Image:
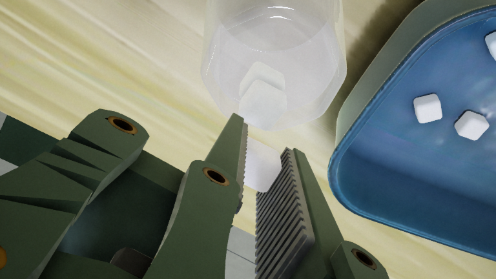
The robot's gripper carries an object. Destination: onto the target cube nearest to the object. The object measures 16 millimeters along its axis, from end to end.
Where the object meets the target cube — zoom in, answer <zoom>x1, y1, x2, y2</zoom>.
<zoom>190, 60, 340, 210</zoom>
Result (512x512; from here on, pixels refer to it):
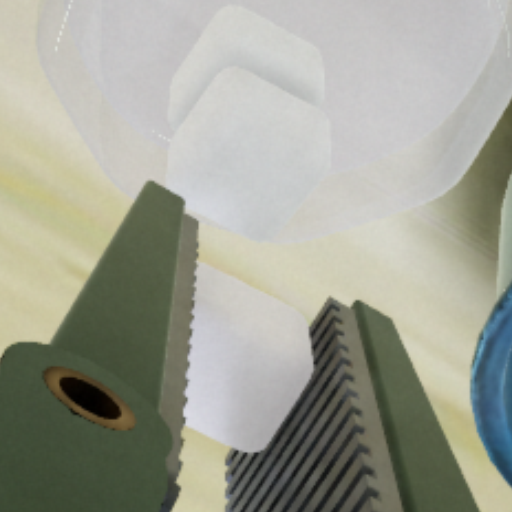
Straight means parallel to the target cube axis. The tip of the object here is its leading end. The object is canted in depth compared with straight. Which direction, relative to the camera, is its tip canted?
Away from the camera
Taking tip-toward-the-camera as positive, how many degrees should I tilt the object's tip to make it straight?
23 degrees
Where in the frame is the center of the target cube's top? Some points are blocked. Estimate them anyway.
(247, 186)
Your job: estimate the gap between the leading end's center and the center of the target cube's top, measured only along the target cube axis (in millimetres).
26.1 mm
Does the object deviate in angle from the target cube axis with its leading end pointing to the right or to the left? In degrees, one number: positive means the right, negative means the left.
-1
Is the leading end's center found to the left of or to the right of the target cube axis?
Left
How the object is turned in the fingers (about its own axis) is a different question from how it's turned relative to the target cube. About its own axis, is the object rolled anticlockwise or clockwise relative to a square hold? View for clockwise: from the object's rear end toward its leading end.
Anticlockwise
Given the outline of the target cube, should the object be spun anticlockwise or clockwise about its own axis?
Clockwise
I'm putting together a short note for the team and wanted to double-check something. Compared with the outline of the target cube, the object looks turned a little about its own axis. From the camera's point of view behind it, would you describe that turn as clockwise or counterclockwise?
Counterclockwise
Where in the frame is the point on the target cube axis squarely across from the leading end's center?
(241, 331)
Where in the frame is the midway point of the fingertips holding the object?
(216, 349)
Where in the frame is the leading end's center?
(223, 329)
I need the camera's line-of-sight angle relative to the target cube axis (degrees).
37°
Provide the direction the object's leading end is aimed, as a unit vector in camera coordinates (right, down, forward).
[0.03, -0.29, 0.96]
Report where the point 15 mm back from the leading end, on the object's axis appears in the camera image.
(221, 378)
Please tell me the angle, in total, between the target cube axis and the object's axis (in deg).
23°
